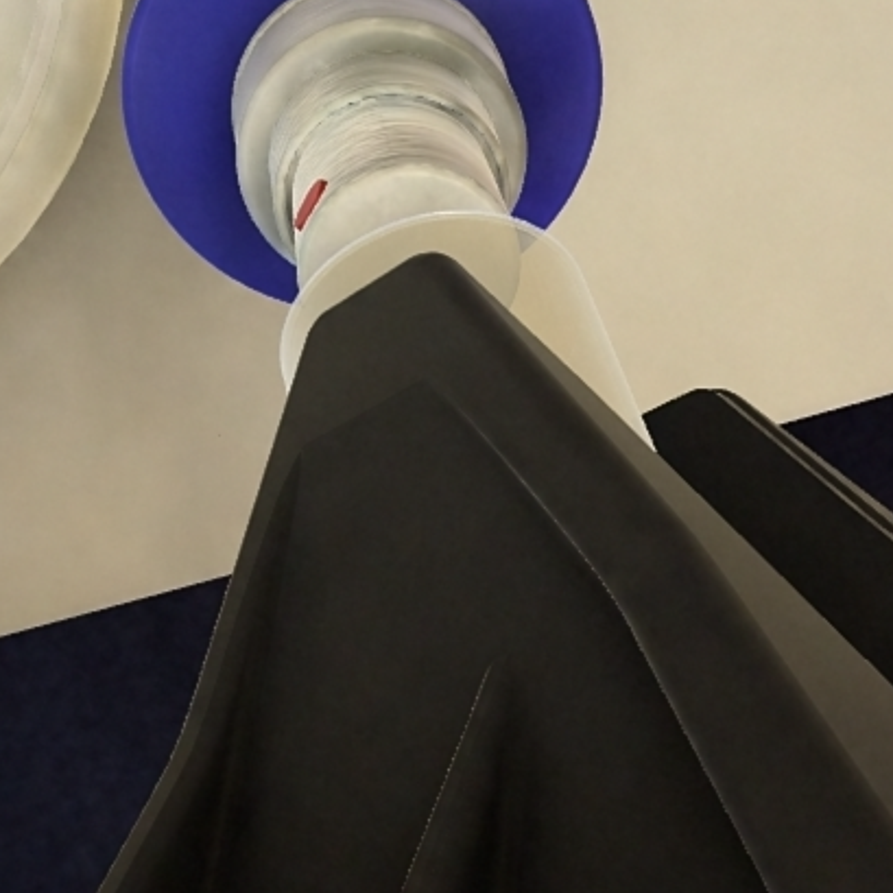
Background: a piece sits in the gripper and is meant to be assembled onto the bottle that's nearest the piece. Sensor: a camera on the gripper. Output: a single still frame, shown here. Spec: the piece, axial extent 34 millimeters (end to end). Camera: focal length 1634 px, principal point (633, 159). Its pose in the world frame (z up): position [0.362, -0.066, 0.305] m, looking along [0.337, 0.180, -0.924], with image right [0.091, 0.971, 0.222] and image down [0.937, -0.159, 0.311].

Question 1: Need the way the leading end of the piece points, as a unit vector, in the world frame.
[-0.29, -0.05, -0.96]
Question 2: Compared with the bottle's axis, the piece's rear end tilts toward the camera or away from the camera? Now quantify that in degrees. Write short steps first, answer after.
If it were straight, the piece would be seen about 25° from end-on
It's seen about 42° from end-on
Its rear end leans 42 - 25 = 17° away from the camera, so its leading end points toward the camera
Answer: away, 17 degrees
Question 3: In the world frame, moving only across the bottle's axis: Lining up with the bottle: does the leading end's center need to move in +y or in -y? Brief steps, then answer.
Move right ≈ -0.7 mm, along [-0.10, 0.99, 0.00]
Move away from the camera ≈ -0.4 mm, along [0.99, 0.10, 0.00]
y: -0.7 × 0.99 + -0.4 × 0.1 = -0.7 mm
Answer: -y
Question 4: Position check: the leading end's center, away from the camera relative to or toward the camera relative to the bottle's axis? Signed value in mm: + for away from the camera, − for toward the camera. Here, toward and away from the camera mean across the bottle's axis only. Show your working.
Leading end at (438, 335), bottle at (411, 273)
Gap along the axis ≈ 11.5 mm
Pushed straight on, it lands at (422, 274)
Its miss has a component of 4.3 px away from the camera
Scale that way ≈ 11.9 px/mm
Offset = 4.3 / 11.9 = 0.4 mm
Answer: 0.4
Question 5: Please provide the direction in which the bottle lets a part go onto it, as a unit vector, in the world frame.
[0.00, 0.00, -1.00]
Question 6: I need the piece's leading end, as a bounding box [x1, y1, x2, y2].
[280, 208, 589, 450]
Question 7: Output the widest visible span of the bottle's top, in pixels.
226 px
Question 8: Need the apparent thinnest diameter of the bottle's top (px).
206 px
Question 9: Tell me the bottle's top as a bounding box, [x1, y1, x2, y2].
[297, 166, 522, 375]
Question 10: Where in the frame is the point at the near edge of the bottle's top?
(384, 170)
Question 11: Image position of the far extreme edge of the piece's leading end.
(465, 442)
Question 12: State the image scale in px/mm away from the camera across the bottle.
11.9
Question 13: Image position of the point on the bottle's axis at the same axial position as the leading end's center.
(427, 334)
